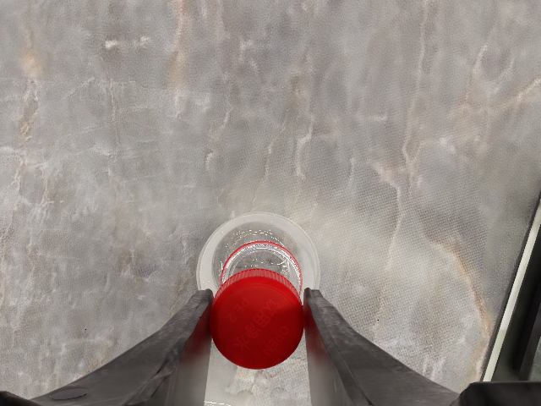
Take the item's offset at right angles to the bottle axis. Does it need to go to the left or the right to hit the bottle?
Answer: right
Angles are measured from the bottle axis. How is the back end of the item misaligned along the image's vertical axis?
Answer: Tilted down
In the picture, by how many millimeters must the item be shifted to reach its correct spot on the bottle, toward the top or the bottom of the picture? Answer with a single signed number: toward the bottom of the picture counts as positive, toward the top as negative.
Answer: -8.8 mm
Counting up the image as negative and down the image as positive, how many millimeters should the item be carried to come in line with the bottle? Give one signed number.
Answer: -8.8 mm
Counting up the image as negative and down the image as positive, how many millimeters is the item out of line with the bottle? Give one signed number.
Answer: +8.8 mm
